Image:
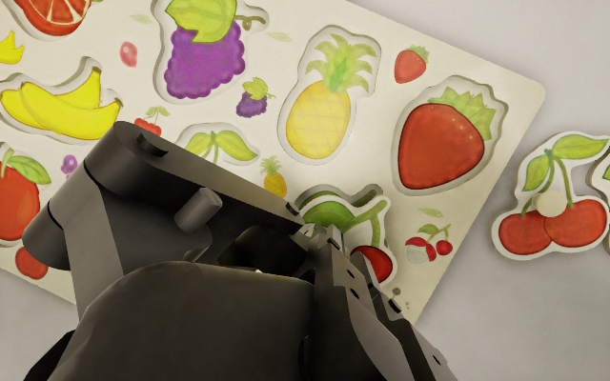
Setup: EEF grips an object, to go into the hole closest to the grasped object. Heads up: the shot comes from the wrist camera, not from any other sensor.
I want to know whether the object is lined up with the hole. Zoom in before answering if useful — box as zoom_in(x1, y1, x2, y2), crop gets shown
zoom_in(220, 70, 490, 340)
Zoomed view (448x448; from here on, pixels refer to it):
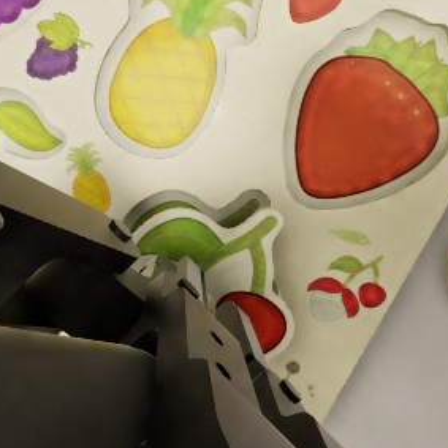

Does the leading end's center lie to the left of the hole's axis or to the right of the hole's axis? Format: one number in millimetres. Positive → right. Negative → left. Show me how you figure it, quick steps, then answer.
Leading end at [182, 299], hole at [174, 280]
Gap along the axis ≈ 8.5 mm
Pushed straight in, it lands at [183, 290]
Its miss has a component of 9.0 px right
Scale that way ≈ 3.07 px/mm
Offset = 9.0 / 3.07 = 2.9 mm
=> 2.9

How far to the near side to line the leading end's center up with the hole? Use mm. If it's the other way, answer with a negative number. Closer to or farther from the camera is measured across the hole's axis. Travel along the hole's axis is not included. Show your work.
Leading end at [182, 299], hole at [174, 280]
Gap along the axis ≈ 8.5 mm
Pushed straight in, it lands at [183, 290]
Its miss has a component of 9.3 px to the far side
Scale that way ≈ 2.94 px/mm
Offset = 9.3 / 2.94 = 3.2 mm
=> 3.2

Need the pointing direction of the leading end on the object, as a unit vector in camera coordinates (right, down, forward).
[0.12, -0.14, 0.98]

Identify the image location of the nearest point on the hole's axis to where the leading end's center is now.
[173, 288]

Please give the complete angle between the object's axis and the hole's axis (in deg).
1°
